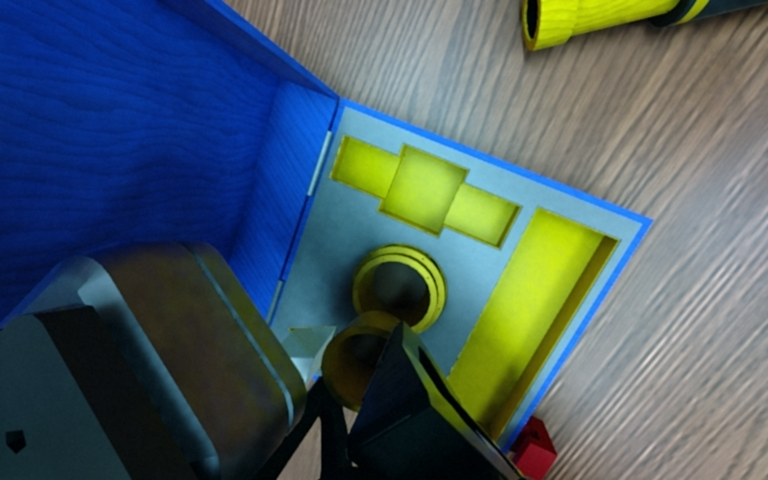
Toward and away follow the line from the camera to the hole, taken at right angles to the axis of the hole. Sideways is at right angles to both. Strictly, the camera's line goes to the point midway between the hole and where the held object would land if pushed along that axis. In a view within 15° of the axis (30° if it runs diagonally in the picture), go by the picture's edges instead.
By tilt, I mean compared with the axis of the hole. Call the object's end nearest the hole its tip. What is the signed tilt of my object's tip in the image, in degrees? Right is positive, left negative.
-2°
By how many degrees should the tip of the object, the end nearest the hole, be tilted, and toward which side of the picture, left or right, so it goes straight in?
2° to the right
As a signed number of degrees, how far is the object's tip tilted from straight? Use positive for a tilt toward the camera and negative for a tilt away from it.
-3°
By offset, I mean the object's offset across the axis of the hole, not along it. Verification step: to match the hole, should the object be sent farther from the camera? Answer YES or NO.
NO
